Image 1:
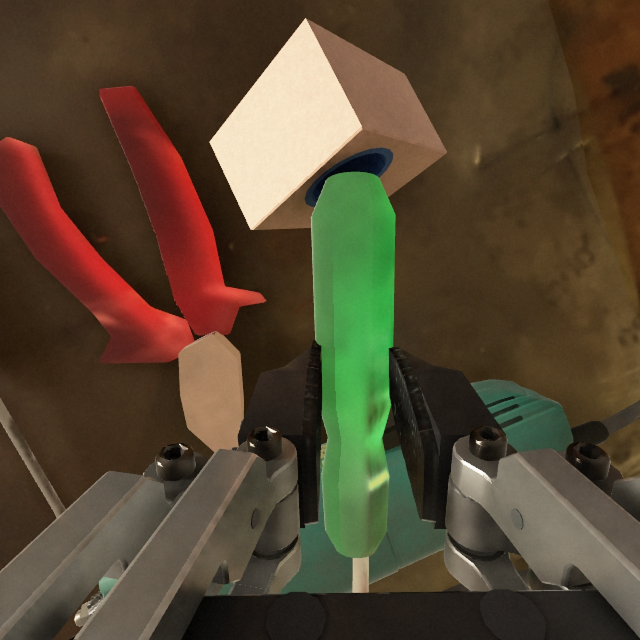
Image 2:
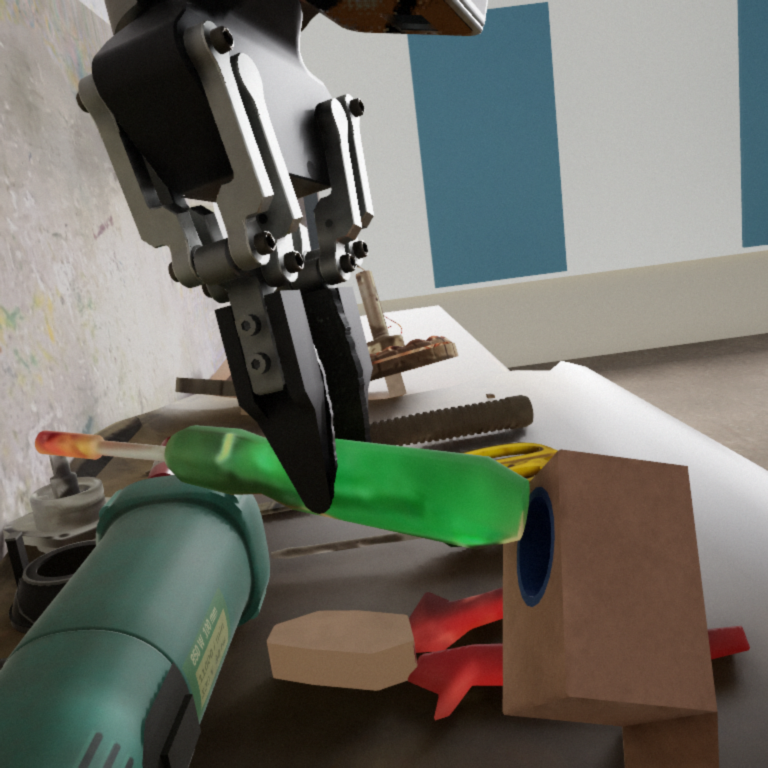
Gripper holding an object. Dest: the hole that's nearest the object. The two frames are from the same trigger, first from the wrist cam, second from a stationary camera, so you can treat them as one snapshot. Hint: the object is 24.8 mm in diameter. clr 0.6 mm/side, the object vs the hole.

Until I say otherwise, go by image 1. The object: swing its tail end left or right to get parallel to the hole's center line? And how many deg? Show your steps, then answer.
Leading end at (352, 180)
50 mm back along its center line: (353, 348)
If it were straight, that would be at (429, 331)
The difference has a component of 75.4 px left
At about 3.45 px/mm, that's 75.4 / 3.45 = 21.9 mm
Its tail end leans asin(21.9 / 50) = 26° that way, so its leading end points right
Answer: 26° right
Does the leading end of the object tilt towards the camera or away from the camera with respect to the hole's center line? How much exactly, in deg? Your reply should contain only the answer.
1° towards
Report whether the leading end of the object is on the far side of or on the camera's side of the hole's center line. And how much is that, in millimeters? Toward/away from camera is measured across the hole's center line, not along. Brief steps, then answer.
Image 1: leading end at (352, 180), hole at (348, 179)
Image 2: leading end at (523, 509), hole at (534, 545)
Let g be the gap along the axis, d the offset away from image 1's camera, and s the offset to the right in image 1
s ≈ 0.9 mm
In image 1 it looks 0.8 mm out along the axis: 0.93 g + 0.36 d = 0.8
In image 2 it looks -8.9 mm across the axis (down is positive): 0.99 d + 0.16 s = -8.9
Solving: g = 4.4 mm, d = -9.1 mm
Answer: 9.1 mm to the camera's side
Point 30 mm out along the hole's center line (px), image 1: (390, 262)
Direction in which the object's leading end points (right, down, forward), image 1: [-0.01, -1.00, 0.00]
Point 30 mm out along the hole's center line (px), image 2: (422, 532)
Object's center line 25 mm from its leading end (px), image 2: (432, 495)
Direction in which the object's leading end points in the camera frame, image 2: [0.93, 0.10, -0.35]
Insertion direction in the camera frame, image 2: [0.99, 0.14, 0.09]
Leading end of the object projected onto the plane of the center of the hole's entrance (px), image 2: (539, 511)
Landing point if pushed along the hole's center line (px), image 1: (346, 168)
